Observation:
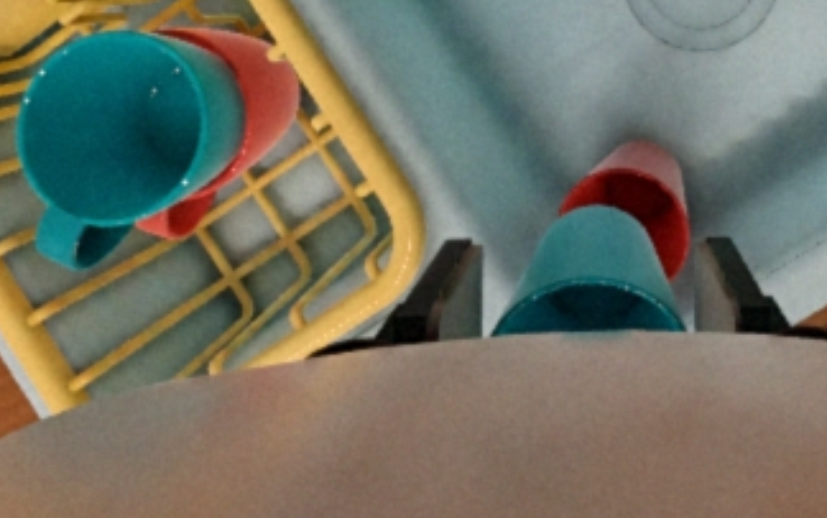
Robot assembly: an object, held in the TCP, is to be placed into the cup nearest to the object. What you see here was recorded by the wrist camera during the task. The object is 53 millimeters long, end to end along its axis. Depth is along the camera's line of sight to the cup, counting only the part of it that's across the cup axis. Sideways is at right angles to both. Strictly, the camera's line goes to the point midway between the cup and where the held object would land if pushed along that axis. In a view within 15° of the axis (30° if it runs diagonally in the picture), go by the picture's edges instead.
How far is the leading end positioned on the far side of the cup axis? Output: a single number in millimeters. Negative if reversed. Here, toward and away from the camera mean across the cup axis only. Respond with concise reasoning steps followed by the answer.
Leading end at [595, 263], cup at [622, 234]
Gap along the axis ≈ 36.1 mm
Pushed straight in, it lands at [616, 213]
Its miss has a component of 17.4 px towards the camera
Scale that way ≈ 3.13 px/mm
Offset = 17.4 / 3.13 = 5.6 mm
Final answer: -5.6
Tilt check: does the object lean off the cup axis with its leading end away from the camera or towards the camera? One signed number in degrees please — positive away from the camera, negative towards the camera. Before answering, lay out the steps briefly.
Leading end at [595, 263]
30 mm back along its center line: [592, 323]
If it were straight, that would be at [571, 323]
The difference has a component of 7.4 px towards the camera
At about 4.43 px/mm, that's 7.4 / 4.43 = 1.7 mm
Its rear end leans asin(1.7 / 30) = 3° that way, so its leading end points away from the camera
Final answer: 3
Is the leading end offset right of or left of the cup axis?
left
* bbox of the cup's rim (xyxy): [560, 172, 684, 296]
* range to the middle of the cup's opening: 23.4 cm
